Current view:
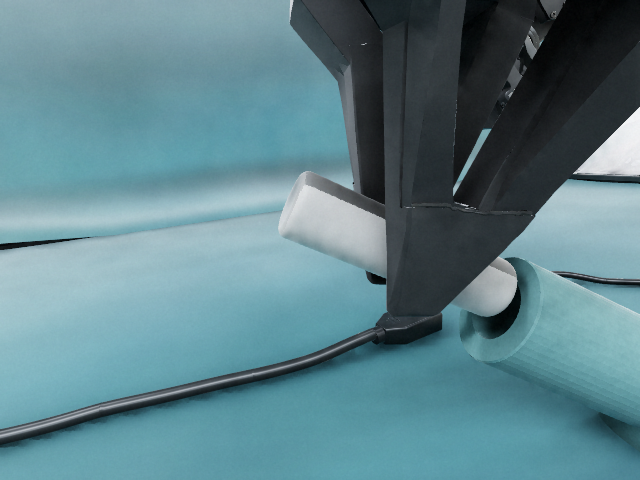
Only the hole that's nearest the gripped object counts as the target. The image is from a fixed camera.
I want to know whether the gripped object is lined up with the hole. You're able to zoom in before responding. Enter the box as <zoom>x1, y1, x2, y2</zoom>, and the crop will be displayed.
<zoom>240, 110, 610, 480</zoom>
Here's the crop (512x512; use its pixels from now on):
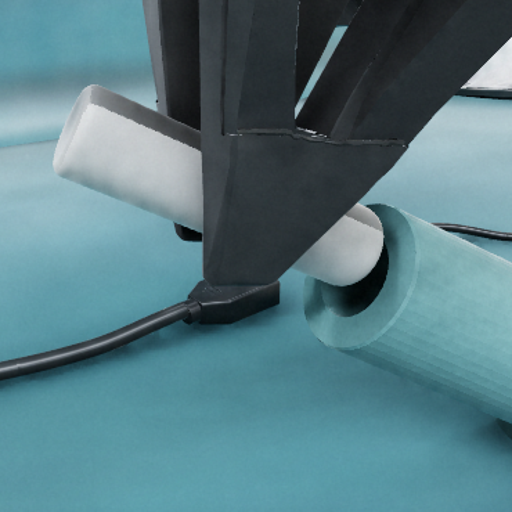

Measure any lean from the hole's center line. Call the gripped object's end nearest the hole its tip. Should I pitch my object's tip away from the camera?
No.

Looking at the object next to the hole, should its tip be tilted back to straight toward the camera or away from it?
Its tip should be tilted back toward the camera.

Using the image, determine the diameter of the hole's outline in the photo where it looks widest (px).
91 px

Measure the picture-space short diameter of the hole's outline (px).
61 px

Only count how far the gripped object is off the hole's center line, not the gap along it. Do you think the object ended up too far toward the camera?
Yes

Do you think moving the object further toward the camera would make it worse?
Yes

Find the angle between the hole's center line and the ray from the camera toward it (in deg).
54 deg

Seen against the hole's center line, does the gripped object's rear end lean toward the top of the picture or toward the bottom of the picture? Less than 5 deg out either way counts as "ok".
ok

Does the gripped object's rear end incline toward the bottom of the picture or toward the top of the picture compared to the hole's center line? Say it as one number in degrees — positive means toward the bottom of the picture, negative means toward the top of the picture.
1

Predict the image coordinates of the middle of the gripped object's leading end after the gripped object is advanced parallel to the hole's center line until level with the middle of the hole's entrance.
(365, 253)

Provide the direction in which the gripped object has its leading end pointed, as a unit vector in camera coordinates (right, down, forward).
[0.90, 0.37, 0.24]

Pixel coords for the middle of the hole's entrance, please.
(352, 272)

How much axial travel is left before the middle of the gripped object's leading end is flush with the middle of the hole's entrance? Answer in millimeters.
3 mm

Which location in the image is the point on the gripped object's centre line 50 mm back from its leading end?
(117, 147)

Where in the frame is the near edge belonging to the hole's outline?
(382, 287)

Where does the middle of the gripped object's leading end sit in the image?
(352, 247)
